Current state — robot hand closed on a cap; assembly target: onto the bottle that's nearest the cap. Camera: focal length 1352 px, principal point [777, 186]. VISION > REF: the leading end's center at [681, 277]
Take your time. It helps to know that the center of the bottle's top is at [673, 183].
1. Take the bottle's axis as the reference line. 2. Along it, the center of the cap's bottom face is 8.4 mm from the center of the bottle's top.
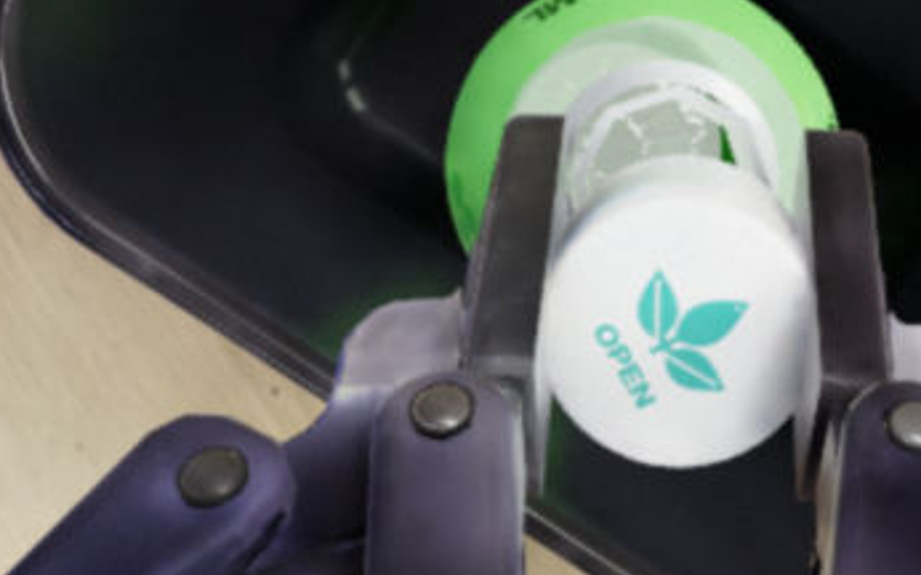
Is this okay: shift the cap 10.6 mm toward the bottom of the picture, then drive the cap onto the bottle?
Not yet. That move goes the wrong way. Tilt the cap's tail end 4 degrees right and 10 degrees toward the top of the picture, pivoting on its leading end. Move the cap 10.6 mm toward the top of the picture. Then guide it straight on.
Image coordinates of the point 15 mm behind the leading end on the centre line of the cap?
[681, 319]
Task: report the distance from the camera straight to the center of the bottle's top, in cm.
16.7 cm
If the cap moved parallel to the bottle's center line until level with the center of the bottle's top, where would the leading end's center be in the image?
[675, 269]
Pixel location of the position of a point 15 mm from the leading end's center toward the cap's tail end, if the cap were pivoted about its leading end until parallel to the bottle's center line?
[692, 294]
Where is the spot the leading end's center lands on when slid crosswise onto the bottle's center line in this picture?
[678, 187]
